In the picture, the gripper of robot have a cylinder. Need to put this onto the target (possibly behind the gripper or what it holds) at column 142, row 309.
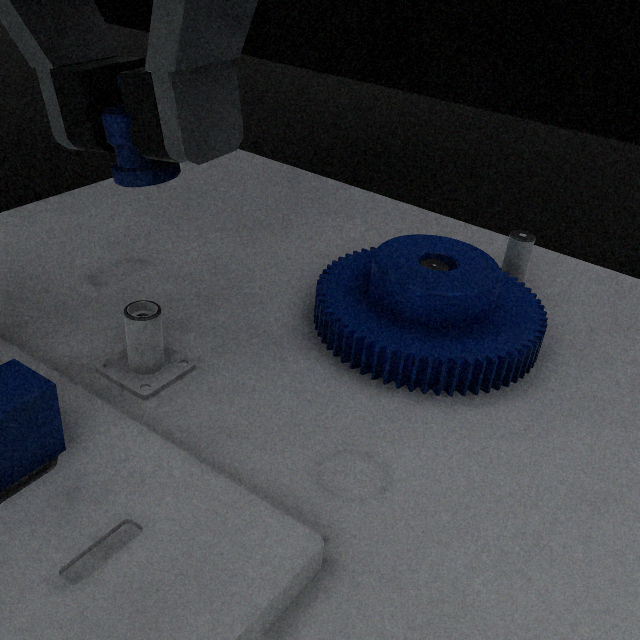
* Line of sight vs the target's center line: 59°
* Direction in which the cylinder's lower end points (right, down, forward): [0.09, 0.87, 0.48]
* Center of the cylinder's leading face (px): (148, 178)
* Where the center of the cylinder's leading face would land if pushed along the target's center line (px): (154, 285)
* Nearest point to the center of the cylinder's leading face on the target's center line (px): (135, 196)
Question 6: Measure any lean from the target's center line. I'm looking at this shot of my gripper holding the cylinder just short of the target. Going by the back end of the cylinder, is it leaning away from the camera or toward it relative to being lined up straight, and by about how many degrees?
Away from the camera, 6°
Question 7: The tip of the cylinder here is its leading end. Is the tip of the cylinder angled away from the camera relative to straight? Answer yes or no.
no
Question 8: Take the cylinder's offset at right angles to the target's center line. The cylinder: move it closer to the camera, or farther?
Closer
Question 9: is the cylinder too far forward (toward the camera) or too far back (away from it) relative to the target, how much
too far back, 10 mm
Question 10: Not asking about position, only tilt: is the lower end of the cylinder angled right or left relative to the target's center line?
Right
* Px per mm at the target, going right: 4.5
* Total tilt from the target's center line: 10°
